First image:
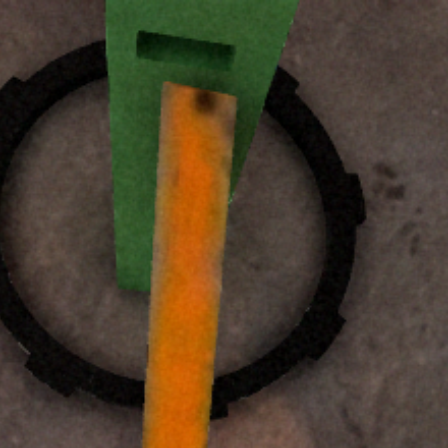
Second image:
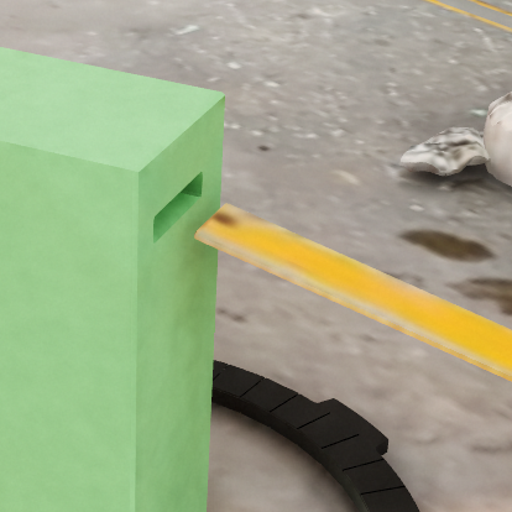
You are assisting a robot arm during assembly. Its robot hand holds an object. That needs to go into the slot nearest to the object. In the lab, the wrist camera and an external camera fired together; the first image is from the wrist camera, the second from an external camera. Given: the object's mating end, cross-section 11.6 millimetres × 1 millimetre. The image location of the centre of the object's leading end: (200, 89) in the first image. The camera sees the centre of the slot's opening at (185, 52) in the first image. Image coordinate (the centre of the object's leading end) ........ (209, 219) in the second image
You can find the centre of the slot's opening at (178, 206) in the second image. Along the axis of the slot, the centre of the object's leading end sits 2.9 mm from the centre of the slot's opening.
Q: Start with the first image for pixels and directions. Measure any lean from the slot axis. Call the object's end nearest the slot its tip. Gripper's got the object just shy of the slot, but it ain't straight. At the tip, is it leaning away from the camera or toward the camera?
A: Toward
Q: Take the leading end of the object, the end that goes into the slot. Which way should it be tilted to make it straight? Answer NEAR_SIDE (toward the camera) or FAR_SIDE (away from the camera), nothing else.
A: FAR_SIDE
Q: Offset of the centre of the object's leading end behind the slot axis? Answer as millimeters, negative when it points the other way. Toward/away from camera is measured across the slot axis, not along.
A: 2.5
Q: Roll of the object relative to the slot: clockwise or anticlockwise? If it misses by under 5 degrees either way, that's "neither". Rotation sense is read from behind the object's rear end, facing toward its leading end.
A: clockwise
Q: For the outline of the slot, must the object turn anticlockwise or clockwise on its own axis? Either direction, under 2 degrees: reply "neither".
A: anticlockwise
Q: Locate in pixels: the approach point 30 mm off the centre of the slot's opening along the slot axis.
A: (172, 254)
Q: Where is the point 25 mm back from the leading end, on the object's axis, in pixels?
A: (188, 270)
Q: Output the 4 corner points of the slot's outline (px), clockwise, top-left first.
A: (136, 30), (237, 46), (231, 72), (136, 57)
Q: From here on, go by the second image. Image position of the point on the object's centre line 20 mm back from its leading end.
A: (360, 286)
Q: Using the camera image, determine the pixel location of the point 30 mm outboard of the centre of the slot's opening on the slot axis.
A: (421, 262)
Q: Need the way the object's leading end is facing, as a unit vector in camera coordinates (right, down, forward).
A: [-0.90, -0.41, 0.15]
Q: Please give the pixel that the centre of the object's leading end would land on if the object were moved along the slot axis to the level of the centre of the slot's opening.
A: (187, 214)
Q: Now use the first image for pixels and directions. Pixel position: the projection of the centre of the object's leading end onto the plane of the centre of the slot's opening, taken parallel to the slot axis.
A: (201, 71)
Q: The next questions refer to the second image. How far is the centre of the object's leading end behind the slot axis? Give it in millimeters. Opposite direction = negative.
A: 3.5
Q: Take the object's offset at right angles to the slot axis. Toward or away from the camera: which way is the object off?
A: Away from the camera
